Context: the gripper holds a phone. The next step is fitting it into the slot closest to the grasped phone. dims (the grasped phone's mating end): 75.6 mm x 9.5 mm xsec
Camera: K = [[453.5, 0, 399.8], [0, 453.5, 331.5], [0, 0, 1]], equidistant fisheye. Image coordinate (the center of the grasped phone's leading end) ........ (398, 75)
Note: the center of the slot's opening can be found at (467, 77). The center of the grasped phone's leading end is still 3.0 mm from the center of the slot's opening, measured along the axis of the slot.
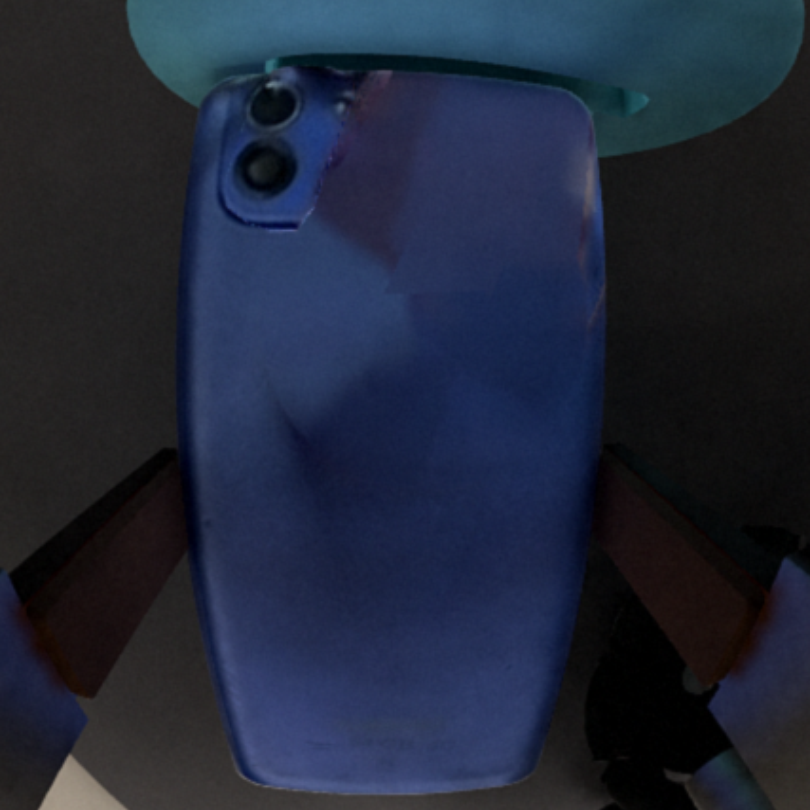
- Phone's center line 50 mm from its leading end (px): (392, 343)
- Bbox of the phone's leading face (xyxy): [222, 61, 568, 101]
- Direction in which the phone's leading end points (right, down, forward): [0.02, -1.00, 0.02]
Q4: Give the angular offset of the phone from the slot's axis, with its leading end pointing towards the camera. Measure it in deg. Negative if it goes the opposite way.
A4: -6
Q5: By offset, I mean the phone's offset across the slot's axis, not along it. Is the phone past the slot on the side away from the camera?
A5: No
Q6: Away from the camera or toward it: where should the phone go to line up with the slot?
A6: Away from it
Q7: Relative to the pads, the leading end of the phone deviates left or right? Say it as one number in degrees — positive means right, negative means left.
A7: 2
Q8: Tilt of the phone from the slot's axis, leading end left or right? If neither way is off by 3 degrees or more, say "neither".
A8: neither
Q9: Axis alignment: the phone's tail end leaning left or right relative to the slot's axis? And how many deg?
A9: Right, 1 degree
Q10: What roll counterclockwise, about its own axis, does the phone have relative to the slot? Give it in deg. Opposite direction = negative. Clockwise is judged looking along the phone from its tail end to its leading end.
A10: 0
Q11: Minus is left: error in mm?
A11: -13 mm
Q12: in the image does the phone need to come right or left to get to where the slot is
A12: right
